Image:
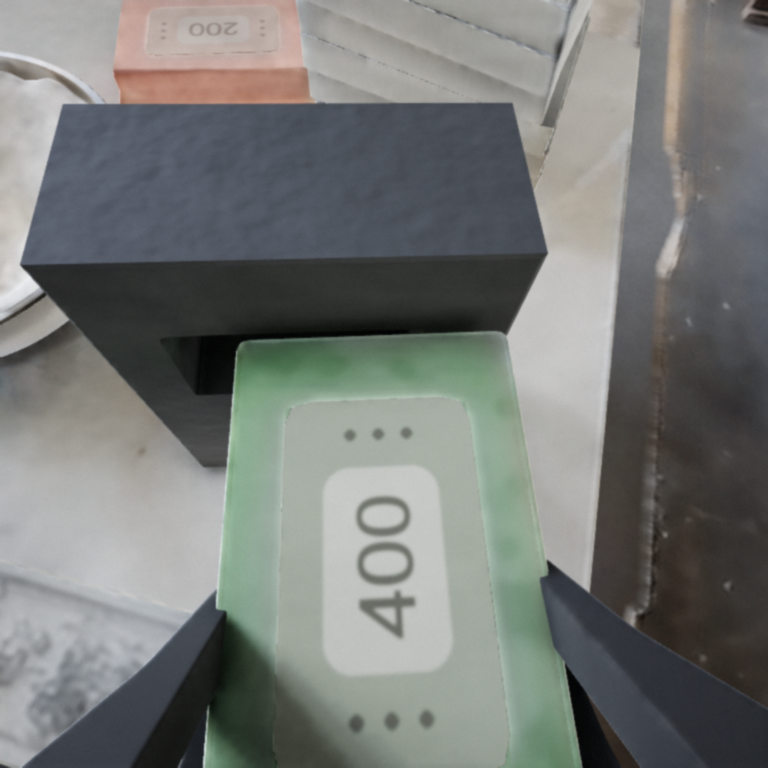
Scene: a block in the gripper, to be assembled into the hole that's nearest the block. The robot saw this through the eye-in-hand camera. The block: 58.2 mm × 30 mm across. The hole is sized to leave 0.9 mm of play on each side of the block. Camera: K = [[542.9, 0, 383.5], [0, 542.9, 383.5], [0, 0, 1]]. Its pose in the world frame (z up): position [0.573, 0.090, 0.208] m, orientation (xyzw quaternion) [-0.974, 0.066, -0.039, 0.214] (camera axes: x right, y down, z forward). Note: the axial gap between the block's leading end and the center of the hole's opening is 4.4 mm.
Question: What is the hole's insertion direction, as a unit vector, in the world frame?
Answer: [0.08, 1.00, 0.00]
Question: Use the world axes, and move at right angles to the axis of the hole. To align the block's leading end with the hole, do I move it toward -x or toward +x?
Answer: -x
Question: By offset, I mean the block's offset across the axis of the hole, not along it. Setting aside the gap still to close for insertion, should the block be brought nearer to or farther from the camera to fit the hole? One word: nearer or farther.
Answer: farther
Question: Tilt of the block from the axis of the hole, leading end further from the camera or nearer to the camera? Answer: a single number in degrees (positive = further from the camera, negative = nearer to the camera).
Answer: 1
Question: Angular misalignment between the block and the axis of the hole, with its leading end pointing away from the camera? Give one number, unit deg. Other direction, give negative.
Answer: 1
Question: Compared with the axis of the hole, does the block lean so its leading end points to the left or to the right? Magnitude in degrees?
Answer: 1 deg right
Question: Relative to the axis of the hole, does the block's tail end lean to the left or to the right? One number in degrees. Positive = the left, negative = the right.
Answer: 1
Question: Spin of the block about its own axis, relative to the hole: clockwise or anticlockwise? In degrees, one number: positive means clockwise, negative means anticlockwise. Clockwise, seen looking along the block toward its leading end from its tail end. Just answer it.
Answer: -2
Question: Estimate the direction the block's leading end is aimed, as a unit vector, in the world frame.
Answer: [0.10, 1.00, -0.02]
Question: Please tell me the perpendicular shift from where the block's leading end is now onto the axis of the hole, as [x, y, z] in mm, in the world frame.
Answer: [-17.7, 1.5, -7.1]
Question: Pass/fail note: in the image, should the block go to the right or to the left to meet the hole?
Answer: To the left
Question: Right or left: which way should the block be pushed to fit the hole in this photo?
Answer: It should be pushed to the left.
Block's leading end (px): (373, 365)
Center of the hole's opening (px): (300, 365)
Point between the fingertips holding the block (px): (382, 579)
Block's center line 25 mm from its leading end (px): (378, 466)
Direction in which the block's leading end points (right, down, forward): [-0.05, -0.90, 0.44]
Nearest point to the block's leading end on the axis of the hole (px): (300, 380)
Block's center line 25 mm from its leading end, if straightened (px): (379, 467)
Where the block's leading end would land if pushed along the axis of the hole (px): (372, 349)
